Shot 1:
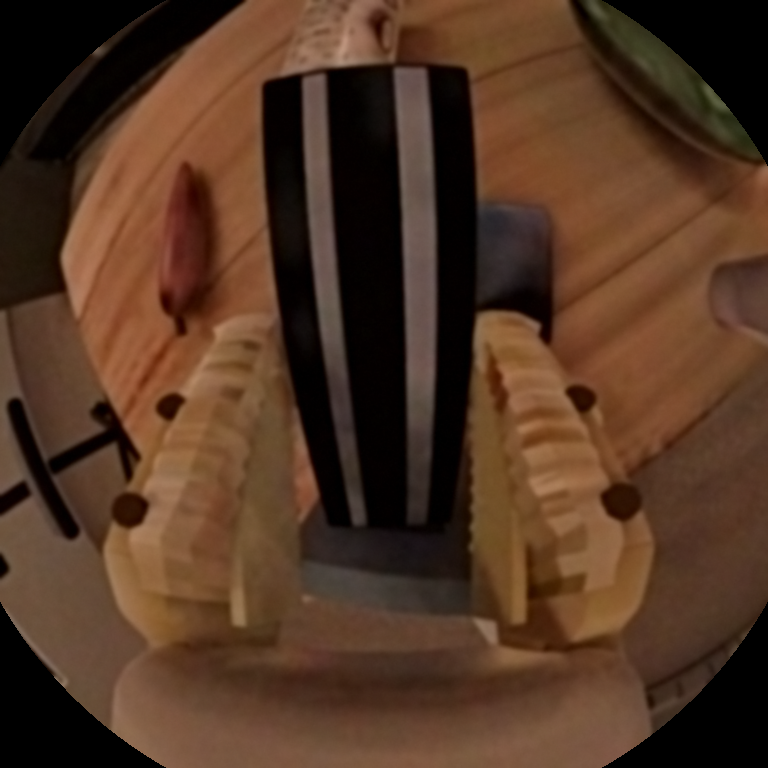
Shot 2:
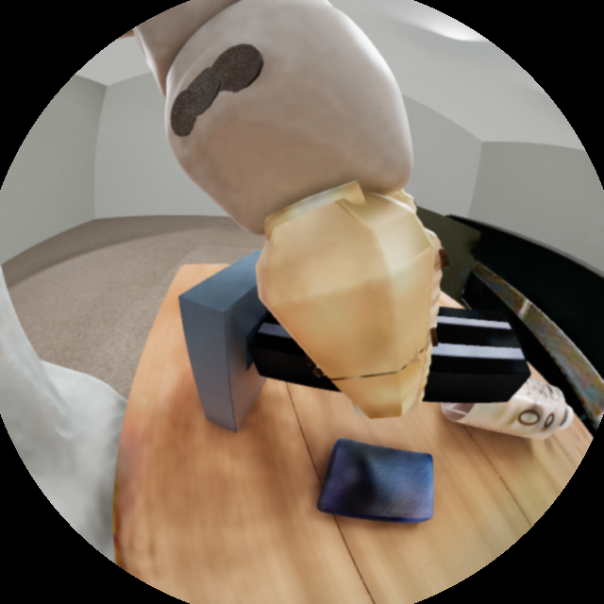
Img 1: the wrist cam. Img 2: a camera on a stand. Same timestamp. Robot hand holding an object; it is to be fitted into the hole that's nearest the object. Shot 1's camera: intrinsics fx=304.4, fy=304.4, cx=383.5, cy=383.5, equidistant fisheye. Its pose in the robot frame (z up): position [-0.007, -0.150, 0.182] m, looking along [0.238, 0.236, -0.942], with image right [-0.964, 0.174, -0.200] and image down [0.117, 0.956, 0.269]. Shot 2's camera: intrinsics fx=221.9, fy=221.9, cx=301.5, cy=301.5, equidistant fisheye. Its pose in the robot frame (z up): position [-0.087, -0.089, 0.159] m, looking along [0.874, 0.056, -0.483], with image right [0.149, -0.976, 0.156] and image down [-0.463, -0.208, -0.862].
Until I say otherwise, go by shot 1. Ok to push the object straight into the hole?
No. Tilt the object's tail end 12.9 degrees farther from the camera, pivoting on its leading end. Roll it 10.8 degrees clockwise, as seen from its tail end. Then push it straight in.
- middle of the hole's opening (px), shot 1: (389,508)
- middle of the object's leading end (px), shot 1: (389,503)
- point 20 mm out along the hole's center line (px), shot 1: (387,474)
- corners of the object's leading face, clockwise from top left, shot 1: (335,481), (442,478), (451,524), (328,528)
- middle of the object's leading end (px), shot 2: (270,331)
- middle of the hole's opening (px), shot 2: (265,329)
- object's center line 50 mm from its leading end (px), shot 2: (344,342)
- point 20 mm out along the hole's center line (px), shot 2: (292,338)
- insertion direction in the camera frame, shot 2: [-0.95, -0.26, 0.16]
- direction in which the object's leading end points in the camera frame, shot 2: [-0.95, -0.09, 0.31]
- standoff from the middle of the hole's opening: 3.7 mm
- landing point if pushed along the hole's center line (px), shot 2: (265,329)
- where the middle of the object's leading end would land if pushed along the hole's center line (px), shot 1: (389,508)
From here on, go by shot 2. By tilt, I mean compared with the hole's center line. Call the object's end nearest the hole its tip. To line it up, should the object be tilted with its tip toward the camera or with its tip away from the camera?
Tilt it 10.2° with its tip toward the camera.
